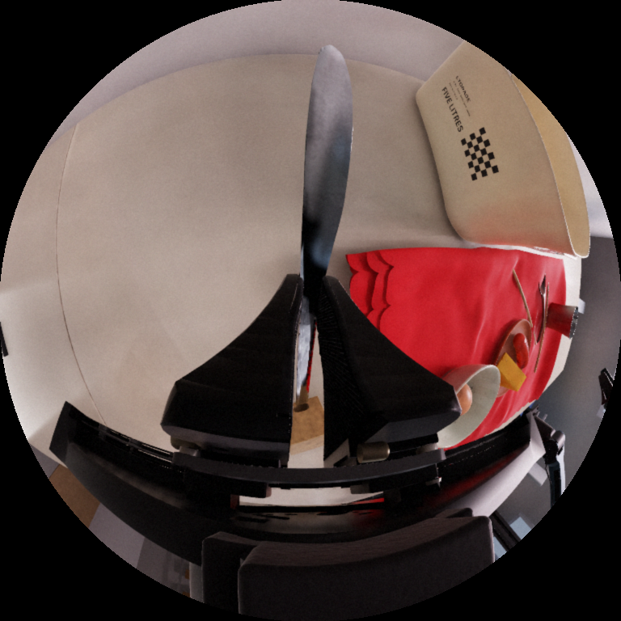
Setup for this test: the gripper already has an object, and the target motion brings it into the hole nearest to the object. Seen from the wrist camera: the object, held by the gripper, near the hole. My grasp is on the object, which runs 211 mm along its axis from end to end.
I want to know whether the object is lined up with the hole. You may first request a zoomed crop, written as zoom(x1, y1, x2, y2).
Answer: zoom(240, 330, 340, 430)
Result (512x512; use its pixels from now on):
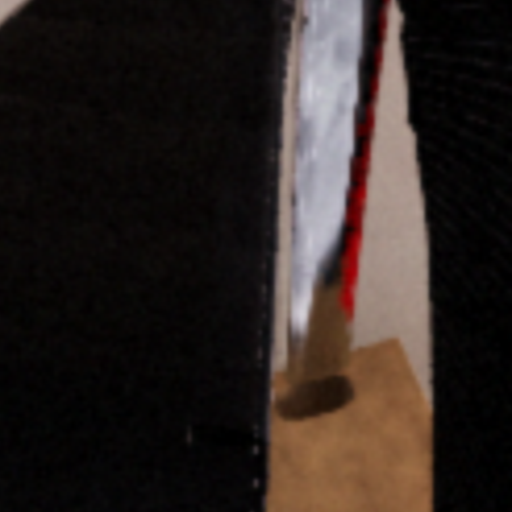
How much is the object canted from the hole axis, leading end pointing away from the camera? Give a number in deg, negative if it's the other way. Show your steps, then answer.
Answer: If it were straight, the object would be seen about 26° from end-on
It's seen about 25° from end-on
Its tail end leans 26 - 25 = 1° toward the camera, so its leading end points away from the camera
So: +1
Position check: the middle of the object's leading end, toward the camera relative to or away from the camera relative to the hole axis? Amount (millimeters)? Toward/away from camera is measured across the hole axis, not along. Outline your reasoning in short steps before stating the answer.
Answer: Leading end at (315,372), hole at (313,397)
Gap along the axis ≈ 13.8 mm
Pushed straight in, it lands at (313,406)
Its miss has a component of 9.5 px toward the camera
Scale that way ≈ 5.14 px/mm
Offset = 9.5 / 5.14 = 1.8 mm
So: toward, 1.8 mm
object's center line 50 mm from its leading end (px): (329,203)
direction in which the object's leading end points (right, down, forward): [-0.07, 0.76, 0.64]
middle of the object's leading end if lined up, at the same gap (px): (316,362)
